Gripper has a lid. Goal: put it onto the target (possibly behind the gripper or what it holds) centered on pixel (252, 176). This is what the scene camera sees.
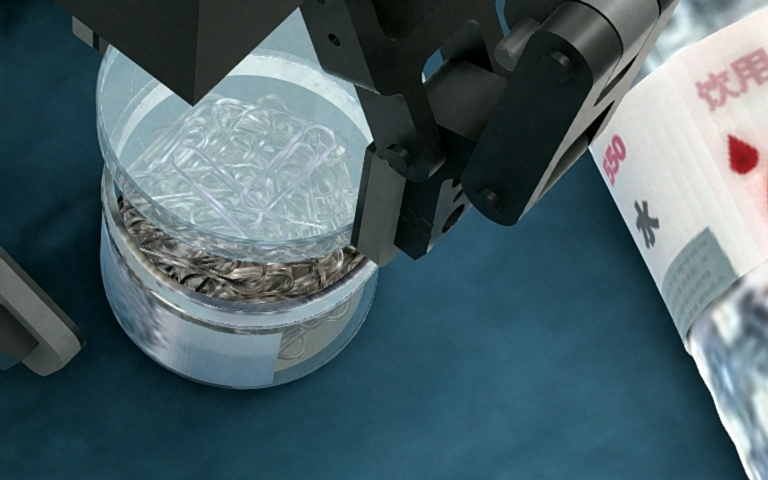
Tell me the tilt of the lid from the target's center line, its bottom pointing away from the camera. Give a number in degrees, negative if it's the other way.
-6.1

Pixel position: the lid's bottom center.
(261, 121)

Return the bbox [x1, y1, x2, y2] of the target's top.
[105, 46, 398, 312]

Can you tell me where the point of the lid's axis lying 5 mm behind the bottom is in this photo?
(263, 106)

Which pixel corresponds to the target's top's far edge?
(272, 47)

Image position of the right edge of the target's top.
(399, 199)

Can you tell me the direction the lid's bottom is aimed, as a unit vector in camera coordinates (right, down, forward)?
[-0.12, 0.52, 0.85]

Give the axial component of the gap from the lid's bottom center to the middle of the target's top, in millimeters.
23.2 mm

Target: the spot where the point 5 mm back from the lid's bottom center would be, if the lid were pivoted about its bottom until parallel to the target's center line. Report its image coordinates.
(263, 109)

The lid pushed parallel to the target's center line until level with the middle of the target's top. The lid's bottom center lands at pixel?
(252, 176)

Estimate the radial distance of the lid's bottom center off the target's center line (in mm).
0.0 mm
